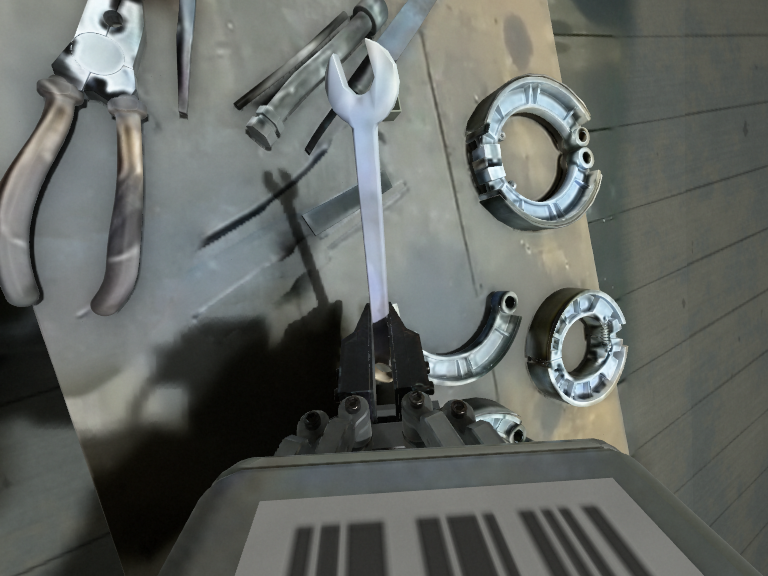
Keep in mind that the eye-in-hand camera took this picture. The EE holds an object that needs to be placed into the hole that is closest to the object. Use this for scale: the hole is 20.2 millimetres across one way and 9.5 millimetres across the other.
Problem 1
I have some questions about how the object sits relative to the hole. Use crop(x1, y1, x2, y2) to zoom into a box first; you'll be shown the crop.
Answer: crop(260, 290, 480, 510)
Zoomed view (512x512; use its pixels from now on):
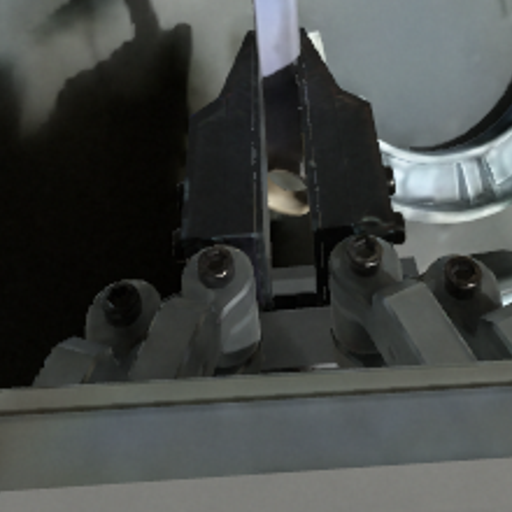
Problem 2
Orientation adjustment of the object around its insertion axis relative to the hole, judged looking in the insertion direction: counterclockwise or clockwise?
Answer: counterclockwise
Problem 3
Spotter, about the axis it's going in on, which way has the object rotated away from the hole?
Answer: Clockwise
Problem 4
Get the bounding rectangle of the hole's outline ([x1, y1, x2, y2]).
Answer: [254, 276, 338, 312]
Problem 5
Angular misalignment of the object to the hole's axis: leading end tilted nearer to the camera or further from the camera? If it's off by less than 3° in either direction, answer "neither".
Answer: Further
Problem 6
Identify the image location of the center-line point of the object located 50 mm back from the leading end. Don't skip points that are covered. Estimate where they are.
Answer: (276, 35)
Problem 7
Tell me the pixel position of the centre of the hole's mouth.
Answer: (295, 294)
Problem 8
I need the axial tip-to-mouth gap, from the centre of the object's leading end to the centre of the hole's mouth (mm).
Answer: 26.2 mm
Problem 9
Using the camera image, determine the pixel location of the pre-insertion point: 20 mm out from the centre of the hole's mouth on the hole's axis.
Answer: (290, 231)
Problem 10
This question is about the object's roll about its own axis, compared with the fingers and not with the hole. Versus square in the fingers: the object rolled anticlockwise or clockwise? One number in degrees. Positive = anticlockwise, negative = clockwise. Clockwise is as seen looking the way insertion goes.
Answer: -17
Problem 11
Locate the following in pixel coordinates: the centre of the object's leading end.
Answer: (288, 205)
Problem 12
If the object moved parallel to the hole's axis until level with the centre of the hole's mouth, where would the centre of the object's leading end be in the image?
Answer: (295, 289)
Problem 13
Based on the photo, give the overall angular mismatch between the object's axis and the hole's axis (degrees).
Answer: 9°
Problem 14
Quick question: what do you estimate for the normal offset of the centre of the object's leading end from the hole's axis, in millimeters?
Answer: 1.6 mm
